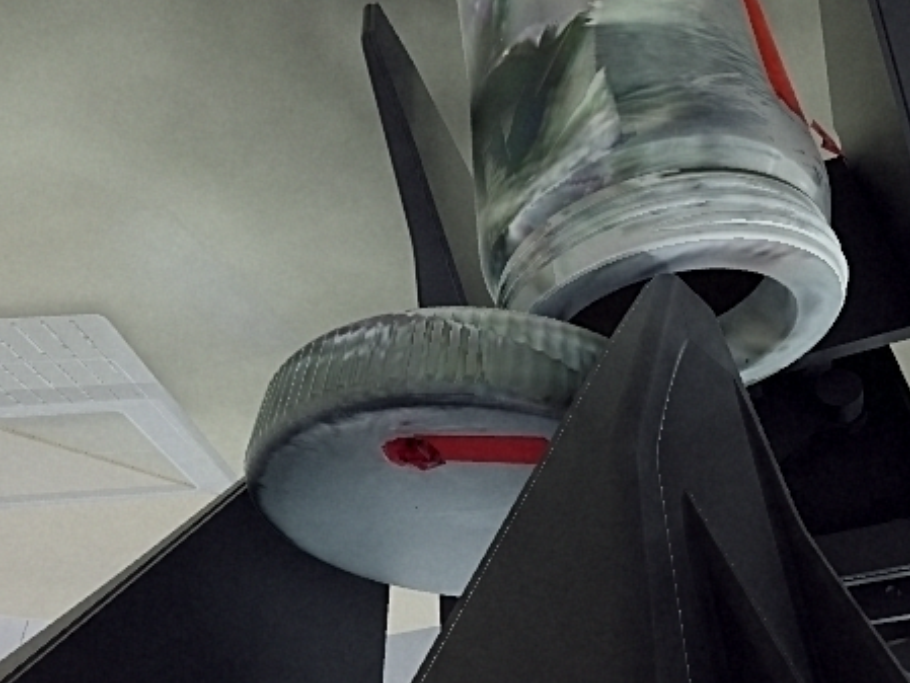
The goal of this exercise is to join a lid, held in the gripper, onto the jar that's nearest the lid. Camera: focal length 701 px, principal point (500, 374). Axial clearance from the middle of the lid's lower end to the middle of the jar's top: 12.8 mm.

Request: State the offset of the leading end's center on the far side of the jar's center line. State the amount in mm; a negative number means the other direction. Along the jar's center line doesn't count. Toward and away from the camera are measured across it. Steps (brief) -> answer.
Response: Leading end at (479, 445), jar at (670, 342)
Gap along the axis ≈ 12.8 mm
Pushed straight on, it lands at (472, 356)
Its miss has a component of 18.1 px towards the camera
Scale that way ≈ 3.66 px/mm
Offset = 18.1 / 3.66 = 4.9 mm
Final answer: -4.9

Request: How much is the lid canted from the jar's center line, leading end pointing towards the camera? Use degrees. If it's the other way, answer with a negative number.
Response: -10

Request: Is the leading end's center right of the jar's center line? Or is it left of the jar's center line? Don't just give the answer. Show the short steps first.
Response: Leading end at (479, 445), jar at (670, 342)
Gap along the axis ≈ 12.8 mm
Pushed straight on, it lands at (472, 356)
Its miss has a component of 198.2 px left
Scale that way ≈ 7.49 px/mm
Offset = 198.2 / 7.49 = 26.5 mm
Final answer: left

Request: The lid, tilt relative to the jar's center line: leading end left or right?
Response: right
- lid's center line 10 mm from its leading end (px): (473, 519)
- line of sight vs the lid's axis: 59 degrees
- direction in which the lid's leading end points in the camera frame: [0.06, -0.80, 0.60]
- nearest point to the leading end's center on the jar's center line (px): (691, 429)
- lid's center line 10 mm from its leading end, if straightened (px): (485, 523)
